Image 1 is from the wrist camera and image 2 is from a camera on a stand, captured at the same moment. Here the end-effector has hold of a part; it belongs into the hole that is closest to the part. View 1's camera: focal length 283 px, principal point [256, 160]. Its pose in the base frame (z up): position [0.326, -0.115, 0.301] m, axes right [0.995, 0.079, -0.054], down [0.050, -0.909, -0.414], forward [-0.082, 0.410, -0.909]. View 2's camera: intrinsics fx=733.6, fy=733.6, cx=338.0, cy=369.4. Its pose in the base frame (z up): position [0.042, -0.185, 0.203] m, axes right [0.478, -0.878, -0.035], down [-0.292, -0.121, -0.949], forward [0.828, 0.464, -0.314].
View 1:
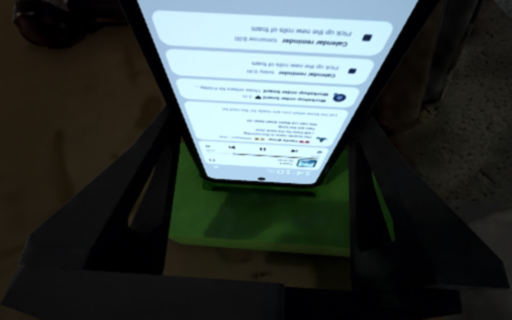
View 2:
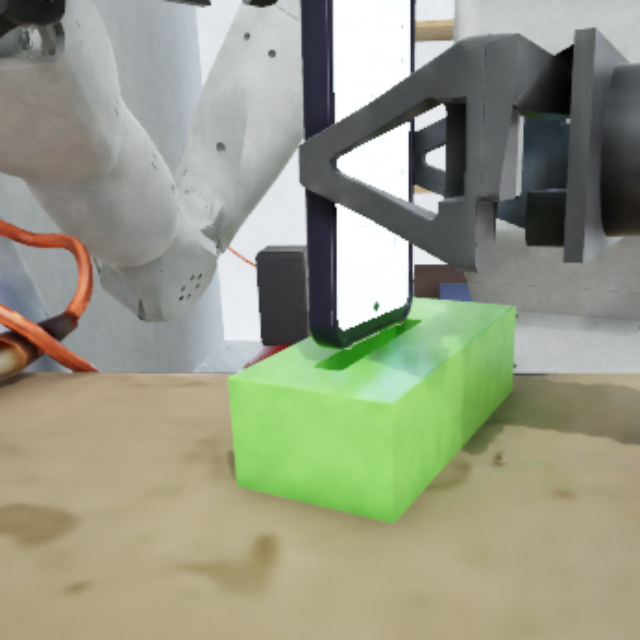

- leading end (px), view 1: [261, 179]
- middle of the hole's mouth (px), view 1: [261, 184]
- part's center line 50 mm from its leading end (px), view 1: [263, 145]
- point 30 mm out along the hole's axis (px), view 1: [259, 167]
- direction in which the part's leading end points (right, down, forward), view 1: [0.00, 0.42, 0.91]
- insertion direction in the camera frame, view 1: [0.05, 0.41, 0.91]
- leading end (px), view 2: [366, 335]
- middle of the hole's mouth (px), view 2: [372, 341]
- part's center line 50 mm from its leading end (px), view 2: [365, 217]
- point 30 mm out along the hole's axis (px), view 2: [371, 272]
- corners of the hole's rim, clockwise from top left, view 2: [310, 367], [398, 317], [423, 320], [340, 371]
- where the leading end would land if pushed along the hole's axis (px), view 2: [366, 340]
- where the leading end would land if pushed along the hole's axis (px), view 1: [261, 180]
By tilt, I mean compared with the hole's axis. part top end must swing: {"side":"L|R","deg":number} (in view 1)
{"side":"L","deg":3}
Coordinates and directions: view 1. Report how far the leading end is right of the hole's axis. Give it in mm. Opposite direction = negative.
0
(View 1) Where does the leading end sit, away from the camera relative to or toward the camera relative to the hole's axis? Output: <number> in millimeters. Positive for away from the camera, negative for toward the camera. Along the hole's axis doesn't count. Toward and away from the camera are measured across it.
+3
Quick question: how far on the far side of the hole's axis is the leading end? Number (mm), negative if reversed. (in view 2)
+1
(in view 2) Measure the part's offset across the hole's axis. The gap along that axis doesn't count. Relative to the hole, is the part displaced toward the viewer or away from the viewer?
Away from the viewer
